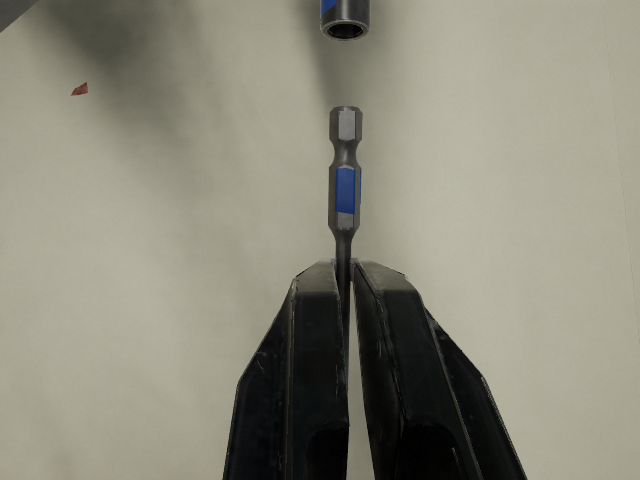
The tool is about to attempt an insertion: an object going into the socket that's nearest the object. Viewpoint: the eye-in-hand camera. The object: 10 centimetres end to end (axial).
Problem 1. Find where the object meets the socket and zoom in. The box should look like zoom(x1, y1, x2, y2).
zoom(190, 0, 480, 290)
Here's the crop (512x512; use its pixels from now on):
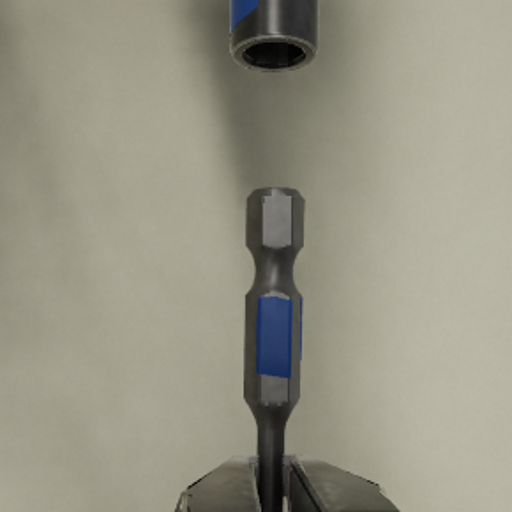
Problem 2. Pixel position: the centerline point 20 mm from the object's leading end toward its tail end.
(272, 354)
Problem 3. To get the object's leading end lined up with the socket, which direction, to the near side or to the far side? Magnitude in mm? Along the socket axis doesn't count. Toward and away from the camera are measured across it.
near side, 3 mm
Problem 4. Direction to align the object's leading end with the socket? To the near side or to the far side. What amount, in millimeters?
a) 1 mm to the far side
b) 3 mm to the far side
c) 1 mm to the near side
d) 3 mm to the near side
d
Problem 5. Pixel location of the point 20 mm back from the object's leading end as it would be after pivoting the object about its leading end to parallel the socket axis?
(273, 355)
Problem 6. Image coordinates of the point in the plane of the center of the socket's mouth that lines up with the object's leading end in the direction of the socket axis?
(277, 65)
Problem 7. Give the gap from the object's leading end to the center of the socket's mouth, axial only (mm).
15 mm
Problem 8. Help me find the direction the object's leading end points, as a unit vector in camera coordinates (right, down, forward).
[0.01, -0.99, -0.16]
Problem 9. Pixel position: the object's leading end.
(275, 189)
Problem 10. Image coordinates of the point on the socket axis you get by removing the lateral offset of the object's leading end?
(272, 183)
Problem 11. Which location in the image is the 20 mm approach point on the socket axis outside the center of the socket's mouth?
(271, 227)
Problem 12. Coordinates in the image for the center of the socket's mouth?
(274, 55)
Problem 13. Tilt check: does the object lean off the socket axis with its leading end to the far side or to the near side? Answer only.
near side
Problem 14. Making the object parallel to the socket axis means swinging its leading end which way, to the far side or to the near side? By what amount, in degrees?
far side, 8°
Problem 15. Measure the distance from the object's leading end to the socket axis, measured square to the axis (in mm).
3 mm
